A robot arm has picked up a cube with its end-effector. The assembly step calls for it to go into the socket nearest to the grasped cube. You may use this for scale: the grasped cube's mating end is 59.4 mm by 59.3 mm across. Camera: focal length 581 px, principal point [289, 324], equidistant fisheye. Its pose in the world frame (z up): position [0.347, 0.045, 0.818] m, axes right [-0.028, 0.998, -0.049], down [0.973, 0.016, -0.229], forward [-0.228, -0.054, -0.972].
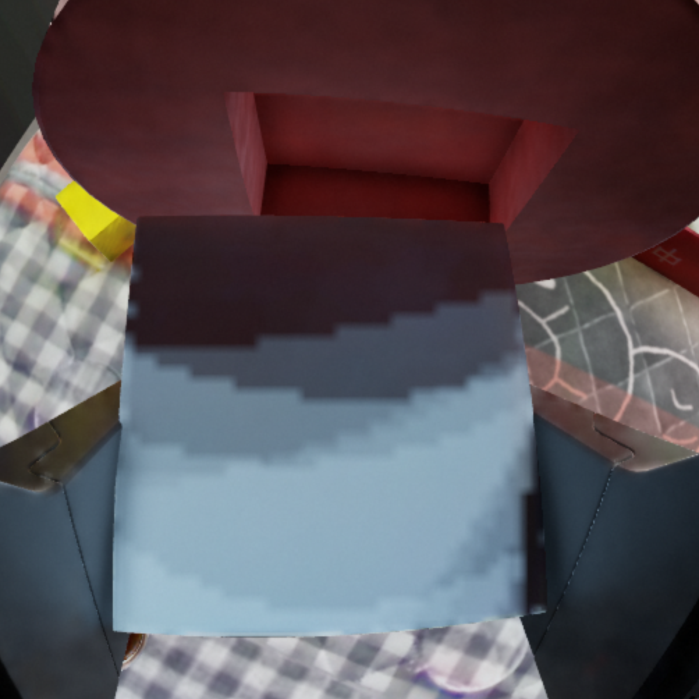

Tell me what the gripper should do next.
Swing the cube's tail end 7 degrees left and 7 degrees to the far side, pivoting on its leading end. Turn it 5 degrees counterclockwise, as seen from its tail end. Shift the cube 14 mm right and 4 mm to the near side. Then slide it straight in.

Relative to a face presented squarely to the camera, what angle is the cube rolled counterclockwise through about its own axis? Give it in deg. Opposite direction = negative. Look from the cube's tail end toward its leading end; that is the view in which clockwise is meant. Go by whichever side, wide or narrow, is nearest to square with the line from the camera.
-5

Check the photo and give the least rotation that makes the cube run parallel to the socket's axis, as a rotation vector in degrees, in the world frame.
[1, 7, -7]

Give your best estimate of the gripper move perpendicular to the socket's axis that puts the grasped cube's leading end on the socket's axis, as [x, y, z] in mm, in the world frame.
[1.0, 13.6, 4.2]

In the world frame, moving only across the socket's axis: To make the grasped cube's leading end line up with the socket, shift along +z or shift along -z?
+z

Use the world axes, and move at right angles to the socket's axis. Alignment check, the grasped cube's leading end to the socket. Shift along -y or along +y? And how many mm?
+y, 14 mm
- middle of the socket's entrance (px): [387, 186]
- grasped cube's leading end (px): [311, 291]
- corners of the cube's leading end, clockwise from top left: [133, 215], [506, 220], [419, 338], [182, 338]
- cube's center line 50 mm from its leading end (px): [317, 550]
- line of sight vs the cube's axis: 67 degrees
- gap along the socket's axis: 22 mm
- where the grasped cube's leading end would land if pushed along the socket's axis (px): [321, 190]
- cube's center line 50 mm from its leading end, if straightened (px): [285, 546]
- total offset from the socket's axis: 14 mm
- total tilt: 10 degrees
